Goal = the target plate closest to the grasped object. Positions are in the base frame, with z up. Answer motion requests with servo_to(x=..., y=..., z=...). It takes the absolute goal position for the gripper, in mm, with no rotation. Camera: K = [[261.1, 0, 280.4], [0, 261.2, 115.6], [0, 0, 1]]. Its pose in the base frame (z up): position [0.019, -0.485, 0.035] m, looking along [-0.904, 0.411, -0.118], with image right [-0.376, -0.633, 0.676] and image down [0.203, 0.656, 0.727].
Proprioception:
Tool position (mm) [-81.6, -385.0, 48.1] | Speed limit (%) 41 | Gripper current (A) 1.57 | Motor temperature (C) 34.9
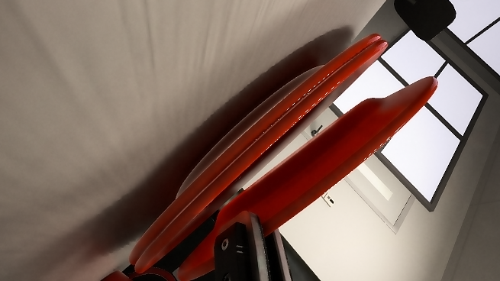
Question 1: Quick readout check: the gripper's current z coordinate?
48.1 mm
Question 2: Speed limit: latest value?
41%
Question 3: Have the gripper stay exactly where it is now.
servo_to(x=-81.6, y=-385.0, z=48.1)
